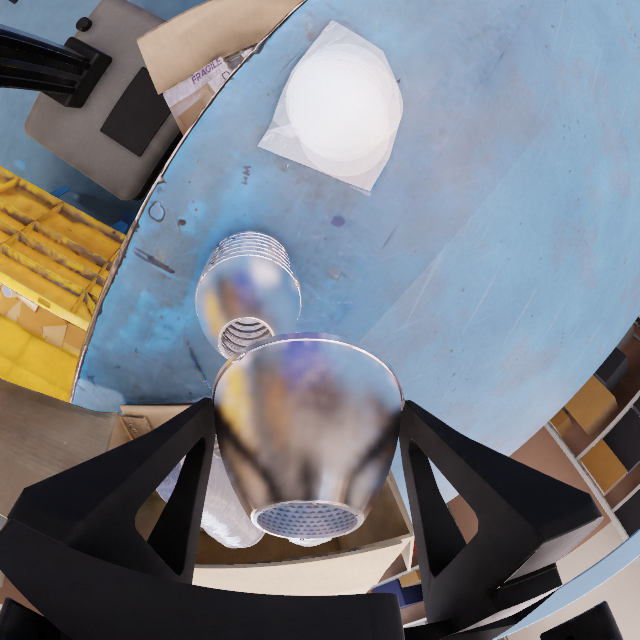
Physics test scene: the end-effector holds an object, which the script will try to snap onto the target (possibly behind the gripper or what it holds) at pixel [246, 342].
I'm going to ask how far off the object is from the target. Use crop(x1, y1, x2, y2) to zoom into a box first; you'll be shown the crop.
crop(100, 210, 490, 600)
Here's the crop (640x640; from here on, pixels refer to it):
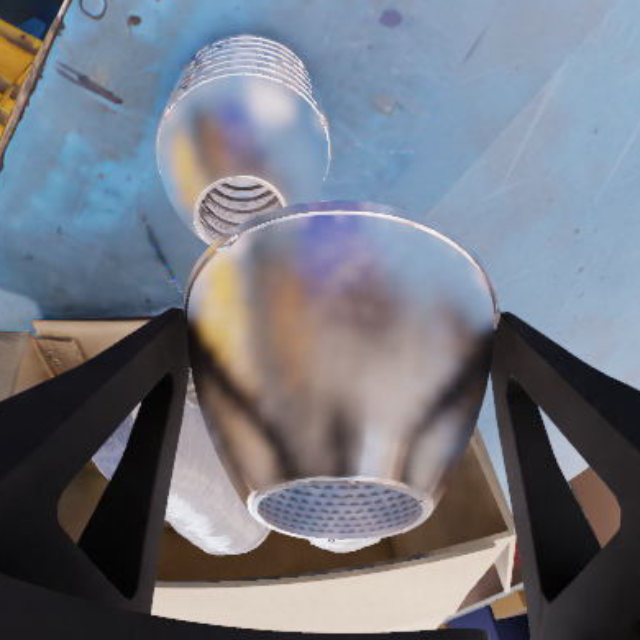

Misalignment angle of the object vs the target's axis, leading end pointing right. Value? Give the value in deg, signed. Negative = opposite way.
9

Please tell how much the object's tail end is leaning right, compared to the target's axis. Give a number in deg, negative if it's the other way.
-9

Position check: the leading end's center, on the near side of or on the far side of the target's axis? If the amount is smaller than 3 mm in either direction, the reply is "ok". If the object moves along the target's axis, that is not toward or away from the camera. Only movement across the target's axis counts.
Near side

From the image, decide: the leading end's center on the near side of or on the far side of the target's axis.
Near side

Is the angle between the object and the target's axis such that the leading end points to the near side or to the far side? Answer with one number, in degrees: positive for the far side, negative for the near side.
-1

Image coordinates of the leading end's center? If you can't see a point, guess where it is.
(340, 328)

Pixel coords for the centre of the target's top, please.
(241, 217)

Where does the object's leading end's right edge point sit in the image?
(493, 325)

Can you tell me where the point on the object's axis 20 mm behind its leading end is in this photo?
(340, 401)

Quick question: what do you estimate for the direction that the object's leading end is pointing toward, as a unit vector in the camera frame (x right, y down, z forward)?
[-0.02, -0.54, 0.84]

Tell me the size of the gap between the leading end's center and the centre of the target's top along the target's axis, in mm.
61.5 mm

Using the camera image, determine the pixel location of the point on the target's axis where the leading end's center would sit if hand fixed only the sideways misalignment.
(240, 365)

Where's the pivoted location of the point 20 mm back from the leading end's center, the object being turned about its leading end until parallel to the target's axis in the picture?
(355, 399)

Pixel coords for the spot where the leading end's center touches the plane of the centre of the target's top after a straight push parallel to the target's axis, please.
(312, 186)
